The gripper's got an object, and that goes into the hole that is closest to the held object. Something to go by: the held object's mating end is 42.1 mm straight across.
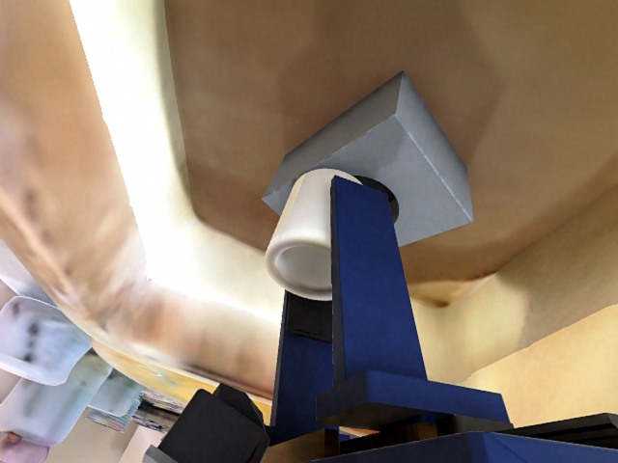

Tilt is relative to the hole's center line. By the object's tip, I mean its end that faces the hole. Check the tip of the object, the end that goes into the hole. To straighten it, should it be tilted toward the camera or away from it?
Toward the camera
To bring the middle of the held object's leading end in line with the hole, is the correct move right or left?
Right
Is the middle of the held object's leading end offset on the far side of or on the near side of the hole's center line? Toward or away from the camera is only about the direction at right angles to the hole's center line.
Near side
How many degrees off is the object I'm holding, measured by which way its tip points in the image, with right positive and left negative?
-1.8°
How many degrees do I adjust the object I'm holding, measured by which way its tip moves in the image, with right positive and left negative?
1.8°
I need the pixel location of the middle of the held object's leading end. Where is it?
(330, 201)
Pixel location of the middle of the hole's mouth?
(356, 208)
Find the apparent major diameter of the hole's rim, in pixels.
83 px
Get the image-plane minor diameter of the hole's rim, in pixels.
60 px
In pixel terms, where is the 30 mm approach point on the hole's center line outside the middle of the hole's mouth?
(347, 251)
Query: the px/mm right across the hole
1.9
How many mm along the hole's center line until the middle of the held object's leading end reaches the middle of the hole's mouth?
1.0 mm
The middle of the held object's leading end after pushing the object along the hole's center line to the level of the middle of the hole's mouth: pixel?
(330, 200)
